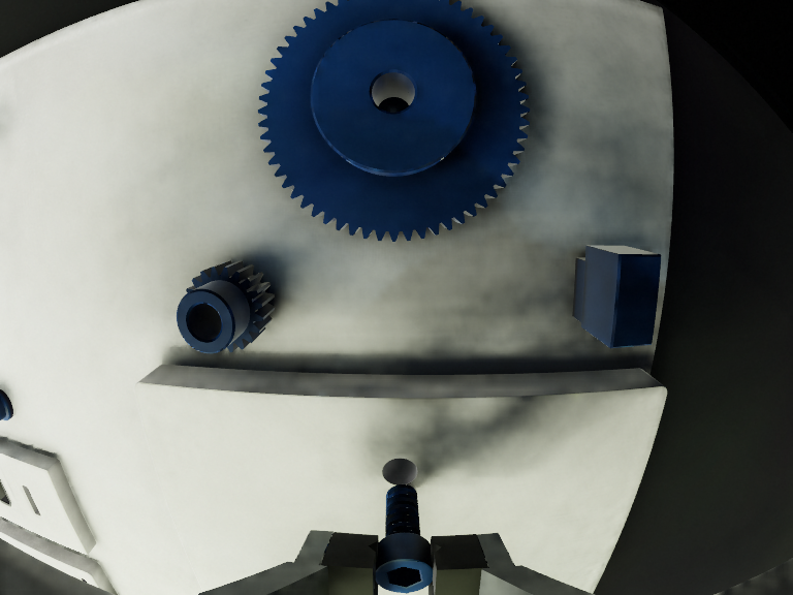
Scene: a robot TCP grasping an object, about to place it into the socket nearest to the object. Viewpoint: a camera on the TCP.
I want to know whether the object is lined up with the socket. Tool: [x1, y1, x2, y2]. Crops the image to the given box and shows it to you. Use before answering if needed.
[310, 405, 500, 595]
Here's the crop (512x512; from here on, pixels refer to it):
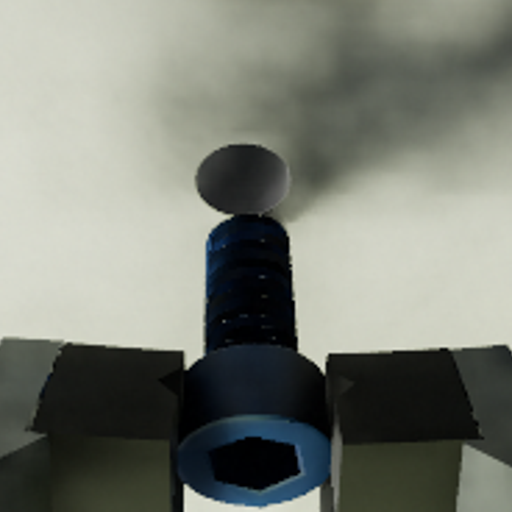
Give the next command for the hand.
Move the object 4.3 mm towards the camera. Then push it straight in.
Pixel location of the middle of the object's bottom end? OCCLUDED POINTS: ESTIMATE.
(247, 241)
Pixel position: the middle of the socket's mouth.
(243, 181)
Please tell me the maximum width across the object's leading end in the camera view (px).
84 px
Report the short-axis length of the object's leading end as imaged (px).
61 px
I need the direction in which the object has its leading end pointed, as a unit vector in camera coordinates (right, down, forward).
[-0.01, -0.23, 0.97]
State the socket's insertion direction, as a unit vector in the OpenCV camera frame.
[0.00, -0.23, 0.97]
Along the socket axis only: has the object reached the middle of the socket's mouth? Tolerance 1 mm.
No
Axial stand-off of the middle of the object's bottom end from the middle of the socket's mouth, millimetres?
4.3 mm
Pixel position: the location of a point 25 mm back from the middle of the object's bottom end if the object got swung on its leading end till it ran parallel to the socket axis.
(250, 436)
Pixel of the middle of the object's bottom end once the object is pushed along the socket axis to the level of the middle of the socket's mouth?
(247, 214)
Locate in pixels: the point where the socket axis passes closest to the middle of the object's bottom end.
(243, 208)
